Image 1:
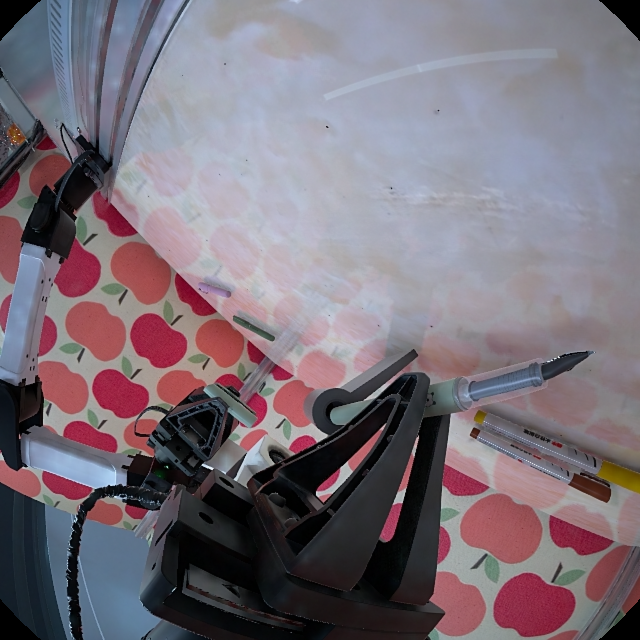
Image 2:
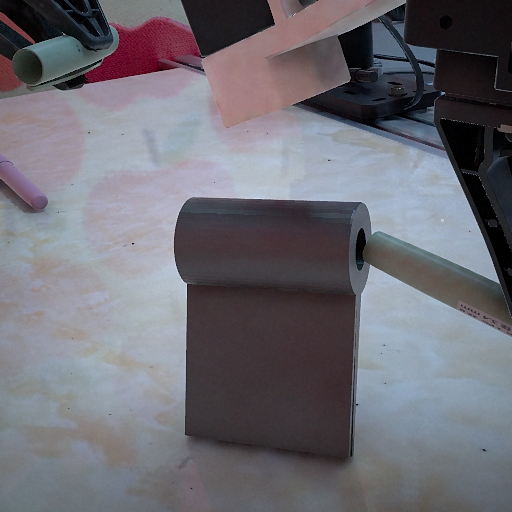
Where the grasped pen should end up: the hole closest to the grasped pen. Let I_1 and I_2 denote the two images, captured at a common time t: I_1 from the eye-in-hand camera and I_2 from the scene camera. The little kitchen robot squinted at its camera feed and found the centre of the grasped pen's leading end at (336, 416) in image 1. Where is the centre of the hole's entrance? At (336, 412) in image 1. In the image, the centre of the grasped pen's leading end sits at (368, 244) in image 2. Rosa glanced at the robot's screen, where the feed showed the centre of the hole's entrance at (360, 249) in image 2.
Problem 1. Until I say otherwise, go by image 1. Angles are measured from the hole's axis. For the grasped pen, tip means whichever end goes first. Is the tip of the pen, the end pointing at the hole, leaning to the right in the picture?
No
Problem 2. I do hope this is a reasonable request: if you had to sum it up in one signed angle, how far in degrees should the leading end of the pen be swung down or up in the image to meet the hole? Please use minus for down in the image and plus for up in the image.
+8°
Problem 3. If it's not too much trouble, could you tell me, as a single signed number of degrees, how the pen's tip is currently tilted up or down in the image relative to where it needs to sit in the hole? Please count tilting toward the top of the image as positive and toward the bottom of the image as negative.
-8°
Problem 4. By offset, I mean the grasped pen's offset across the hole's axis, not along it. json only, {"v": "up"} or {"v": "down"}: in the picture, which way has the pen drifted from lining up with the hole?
{"v": "down"}
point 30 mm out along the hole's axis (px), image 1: (349, 416)
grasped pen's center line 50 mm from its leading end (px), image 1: (402, 406)
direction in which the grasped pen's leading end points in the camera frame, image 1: [-0.49, 0.34, 0.80]
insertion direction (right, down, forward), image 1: [-0.15, 0.23, 0.96]
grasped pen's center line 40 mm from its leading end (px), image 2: (499, 307)
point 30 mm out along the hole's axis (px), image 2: (467, 254)
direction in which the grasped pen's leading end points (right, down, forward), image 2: [-0.82, -0.42, 0.38]
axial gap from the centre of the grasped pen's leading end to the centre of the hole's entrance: 2.7 mm
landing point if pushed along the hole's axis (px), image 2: (359, 244)
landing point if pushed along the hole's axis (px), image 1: (335, 415)
